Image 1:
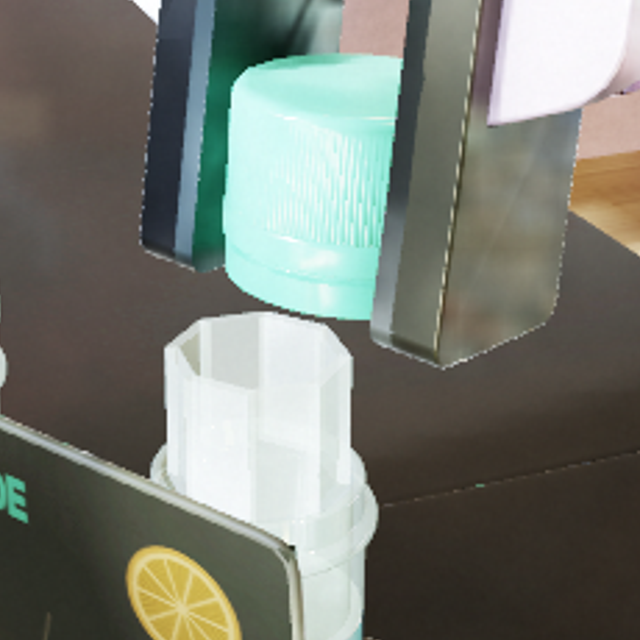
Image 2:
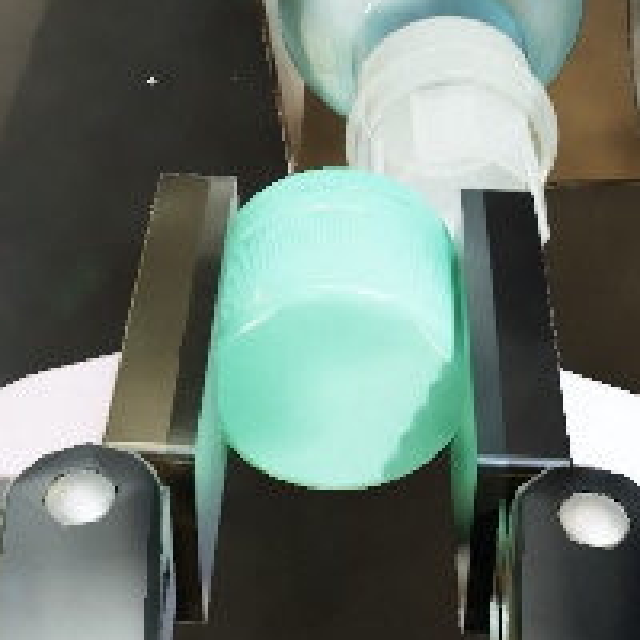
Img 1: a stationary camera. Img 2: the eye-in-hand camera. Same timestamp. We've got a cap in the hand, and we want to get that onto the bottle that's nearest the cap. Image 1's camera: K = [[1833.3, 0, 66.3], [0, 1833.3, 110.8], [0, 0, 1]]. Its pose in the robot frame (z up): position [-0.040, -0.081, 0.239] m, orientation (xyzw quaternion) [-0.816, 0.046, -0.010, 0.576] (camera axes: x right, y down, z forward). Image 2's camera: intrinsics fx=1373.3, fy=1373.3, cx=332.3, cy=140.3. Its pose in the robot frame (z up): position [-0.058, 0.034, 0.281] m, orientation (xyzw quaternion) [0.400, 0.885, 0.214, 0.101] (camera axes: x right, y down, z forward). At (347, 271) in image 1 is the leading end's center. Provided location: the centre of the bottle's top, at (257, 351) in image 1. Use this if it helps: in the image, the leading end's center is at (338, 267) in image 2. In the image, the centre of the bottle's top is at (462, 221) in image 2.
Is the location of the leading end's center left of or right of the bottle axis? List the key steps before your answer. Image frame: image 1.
Leading end at (347, 271), bottle at (257, 351)
Gap along the axis ≈ 14.9 mm
Pushed straight on, it lands at (345, 402)
Its miss has a component of 88.1 px right
Scale that way ≈ 9.46 px/mm
Offset = 88.1 / 9.46 = 9.3 mm
Final answer: Right
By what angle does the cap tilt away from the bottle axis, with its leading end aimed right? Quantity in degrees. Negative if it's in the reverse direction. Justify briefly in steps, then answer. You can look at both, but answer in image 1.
Leading end at (347, 271)
10 mm back along its center line: (353, 177)
If it were straight, that would be at (348, 179)
The difference has a component of 4.3 px right
At about 10.21 px/mm, that's 4.3 / 10.21 = 0.4 mm
Its back end leans asin(0.4 / 10) = 2° that way, so its leading end points left
Final answer: -2
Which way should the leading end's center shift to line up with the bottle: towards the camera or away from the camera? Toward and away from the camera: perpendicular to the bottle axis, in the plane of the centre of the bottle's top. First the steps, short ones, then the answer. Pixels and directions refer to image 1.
Image 1: leading end at (347, 271), bottle at (257, 351)
Image 2: leading end at (338, 267), bottle at (462, 221)
Let g be the gap along the axis, d the offset away from image 1's camera, and s the offset to the right in image 1
s ≈ 9.3 mm
In image 1 it looks 8.1 mm out along the axis: 0.89 g + 0.46 d - 0.01 s = 8.1
In image 2 it looks 2.9 mm out along the axis: 0.52 g + 0.76 d + 0.39 s = 2.9
Solving: g = 15.0 mm, d = -11.2 mm
Final answer: Away
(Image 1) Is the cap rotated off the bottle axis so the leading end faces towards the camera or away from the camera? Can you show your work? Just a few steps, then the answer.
If it were straight, the cap would be seen about 65° from end-on
It's seen about 68° from end-on
Its back end leans 68 - 65 = 3° away from the camera, so its leading end points towards the camera
Final answer: Towards
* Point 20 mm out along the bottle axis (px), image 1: (257, 182)
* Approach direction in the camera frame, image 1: [0.04, 0.94, 0.34]
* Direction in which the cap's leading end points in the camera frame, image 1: [-0.01, 0.96, 0.29]
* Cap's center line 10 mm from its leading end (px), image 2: (337, 329)
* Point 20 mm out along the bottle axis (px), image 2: (477, 323)
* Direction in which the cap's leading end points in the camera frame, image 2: [0.01, -0.52, 0.86]
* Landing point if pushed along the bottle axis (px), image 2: (339, 196)
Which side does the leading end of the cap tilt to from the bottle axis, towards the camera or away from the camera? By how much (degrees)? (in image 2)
4° towards
